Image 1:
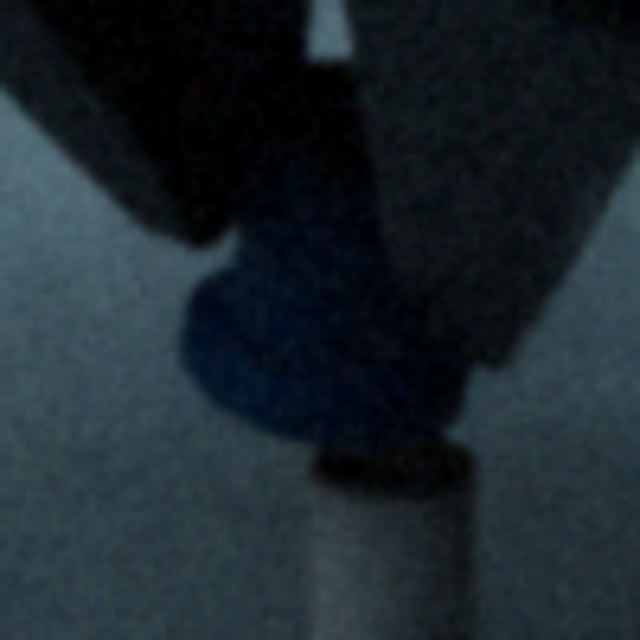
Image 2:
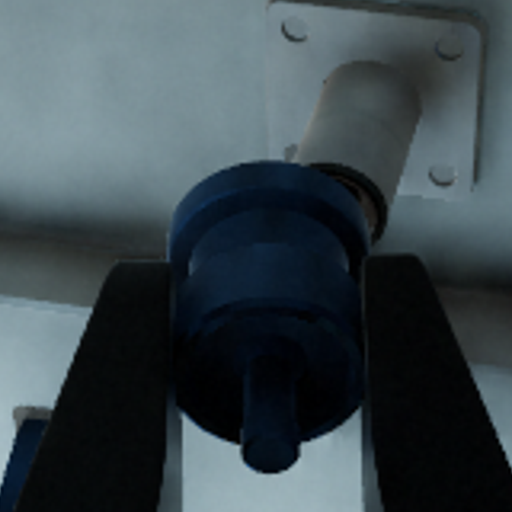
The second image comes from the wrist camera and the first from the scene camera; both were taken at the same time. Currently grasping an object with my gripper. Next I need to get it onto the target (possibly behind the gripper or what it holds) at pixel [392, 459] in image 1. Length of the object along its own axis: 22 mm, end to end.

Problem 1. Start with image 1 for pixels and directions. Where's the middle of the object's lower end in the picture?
x=318, y=382
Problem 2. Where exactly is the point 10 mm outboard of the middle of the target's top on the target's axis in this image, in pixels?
x=389, y=275
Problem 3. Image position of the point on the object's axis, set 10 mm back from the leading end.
x=359, y=210
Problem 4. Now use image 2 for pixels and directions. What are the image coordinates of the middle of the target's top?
x=331, y=212
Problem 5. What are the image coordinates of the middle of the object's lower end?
x=269, y=238
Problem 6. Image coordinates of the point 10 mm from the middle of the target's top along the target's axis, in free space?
x=301, y=296
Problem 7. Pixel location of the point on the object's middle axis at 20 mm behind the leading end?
x=270, y=430
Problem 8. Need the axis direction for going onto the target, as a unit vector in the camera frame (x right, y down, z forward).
[0.18, -0.57, 0.80]
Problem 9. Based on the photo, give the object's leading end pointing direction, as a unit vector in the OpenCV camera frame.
[-0.07, -0.58, 0.81]
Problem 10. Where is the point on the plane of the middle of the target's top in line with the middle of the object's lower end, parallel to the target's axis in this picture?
x=280, y=208
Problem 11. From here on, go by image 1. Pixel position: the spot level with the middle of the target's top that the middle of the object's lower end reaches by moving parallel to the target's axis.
x=320, y=450
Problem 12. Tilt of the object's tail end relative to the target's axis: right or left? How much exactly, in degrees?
Right, 13°
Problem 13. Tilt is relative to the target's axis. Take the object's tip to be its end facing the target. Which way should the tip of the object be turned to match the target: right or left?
Right
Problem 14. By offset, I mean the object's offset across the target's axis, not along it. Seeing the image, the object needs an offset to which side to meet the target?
The right
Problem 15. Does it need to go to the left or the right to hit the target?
right
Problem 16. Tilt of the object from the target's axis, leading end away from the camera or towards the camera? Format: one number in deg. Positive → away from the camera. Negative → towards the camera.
6
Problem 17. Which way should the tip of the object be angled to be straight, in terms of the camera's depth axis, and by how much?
Toward the camera, 6°
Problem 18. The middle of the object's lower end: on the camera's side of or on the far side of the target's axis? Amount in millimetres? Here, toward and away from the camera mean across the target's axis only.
Far side, 1.4 mm
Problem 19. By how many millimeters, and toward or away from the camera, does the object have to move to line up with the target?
1.4 mm toward the camera.
